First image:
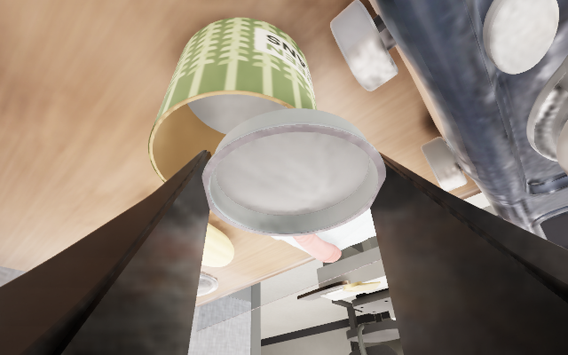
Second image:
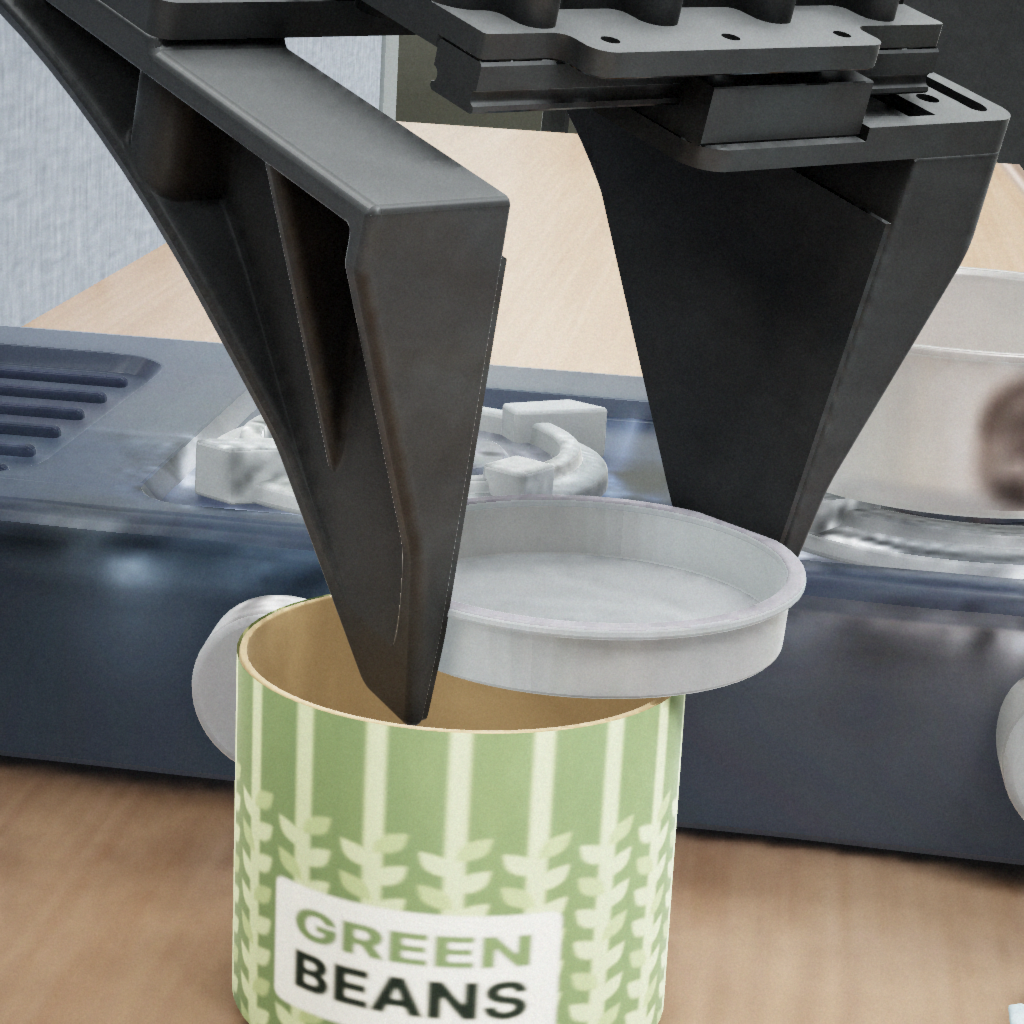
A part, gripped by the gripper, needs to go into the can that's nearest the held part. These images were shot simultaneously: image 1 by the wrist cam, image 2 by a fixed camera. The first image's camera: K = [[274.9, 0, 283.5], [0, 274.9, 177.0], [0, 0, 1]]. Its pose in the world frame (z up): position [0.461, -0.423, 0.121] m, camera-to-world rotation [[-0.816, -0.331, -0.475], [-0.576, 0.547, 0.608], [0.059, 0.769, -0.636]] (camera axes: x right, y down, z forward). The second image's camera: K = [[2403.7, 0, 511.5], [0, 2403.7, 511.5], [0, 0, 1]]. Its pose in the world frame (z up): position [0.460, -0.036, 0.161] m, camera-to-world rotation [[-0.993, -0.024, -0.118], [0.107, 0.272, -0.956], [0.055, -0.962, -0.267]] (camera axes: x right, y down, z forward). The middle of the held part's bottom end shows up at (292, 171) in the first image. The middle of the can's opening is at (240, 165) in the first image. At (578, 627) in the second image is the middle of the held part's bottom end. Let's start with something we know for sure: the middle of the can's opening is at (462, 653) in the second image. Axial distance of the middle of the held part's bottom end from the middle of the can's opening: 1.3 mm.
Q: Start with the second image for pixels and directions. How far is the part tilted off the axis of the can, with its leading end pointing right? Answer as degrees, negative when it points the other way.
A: 0
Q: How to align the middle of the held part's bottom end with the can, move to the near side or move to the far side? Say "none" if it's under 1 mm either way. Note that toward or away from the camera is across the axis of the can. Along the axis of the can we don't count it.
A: near side
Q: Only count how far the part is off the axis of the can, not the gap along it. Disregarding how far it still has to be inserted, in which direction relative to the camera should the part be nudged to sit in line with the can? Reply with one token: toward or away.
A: toward
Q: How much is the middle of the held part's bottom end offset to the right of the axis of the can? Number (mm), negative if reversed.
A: 16.3
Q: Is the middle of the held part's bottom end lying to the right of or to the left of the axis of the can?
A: right
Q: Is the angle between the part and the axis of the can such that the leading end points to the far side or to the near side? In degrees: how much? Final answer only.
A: 1° to the far side
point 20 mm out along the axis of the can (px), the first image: (237, 211)
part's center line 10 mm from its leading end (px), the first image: (293, 193)
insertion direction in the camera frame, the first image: [-0.06, -0.77, 0.64]
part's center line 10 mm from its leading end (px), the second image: (583, 561)
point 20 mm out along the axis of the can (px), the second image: (469, 516)
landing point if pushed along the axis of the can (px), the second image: (578, 636)
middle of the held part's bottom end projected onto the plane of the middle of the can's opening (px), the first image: (291, 168)
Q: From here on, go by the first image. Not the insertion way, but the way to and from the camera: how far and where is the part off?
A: 2.7 mm too far from the camera
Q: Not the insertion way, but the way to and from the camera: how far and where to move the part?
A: 2.7 mm closer to the camera
